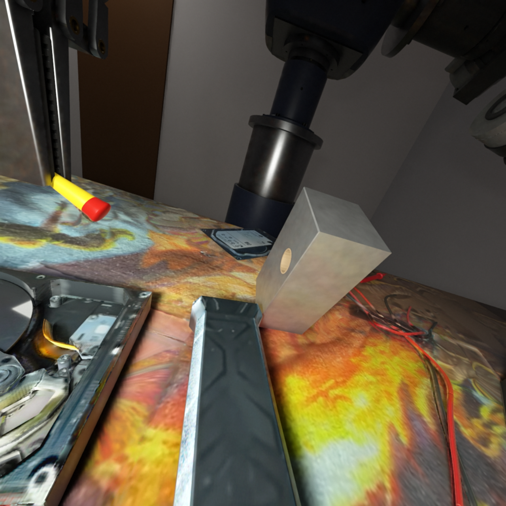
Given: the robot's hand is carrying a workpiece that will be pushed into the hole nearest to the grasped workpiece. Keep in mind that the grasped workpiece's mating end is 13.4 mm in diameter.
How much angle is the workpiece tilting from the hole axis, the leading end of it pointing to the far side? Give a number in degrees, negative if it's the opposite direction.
11
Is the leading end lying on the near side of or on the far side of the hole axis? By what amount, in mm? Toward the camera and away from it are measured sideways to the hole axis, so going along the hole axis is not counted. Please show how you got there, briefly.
Leading end at (104, 214), hole at (285, 260)
Gap along the axis ≈ 116.3 mm
Pushed straight in, it lands at (285, 261)
Its miss has a component of 0.2 px to the near side
Scale that way ≈ 0.5 px/mm
Offset = 0.2 / 0.5 = 0.4 mm
Final answer: 0.4 mm to the near side
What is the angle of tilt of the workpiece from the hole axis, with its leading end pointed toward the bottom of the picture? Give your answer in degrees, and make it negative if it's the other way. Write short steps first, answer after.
Leading end at (104, 214)
20 mm back along its center line: (69, 190)
If it were straight, that would be at (66, 204)
The difference has a component of 14.5 px toward the top of the picture
At about 1.77 px/mm, that's 14.5 / 1.77 = 8.2 mm
Its rear end leans asin(8.2 / 20) = 24° that way, so its leading end points toward the bottom of the picture
Final answer: 24
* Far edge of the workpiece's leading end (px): (108, 214)
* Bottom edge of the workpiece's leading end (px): (96, 223)
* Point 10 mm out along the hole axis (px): (272, 257)
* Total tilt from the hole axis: 26°
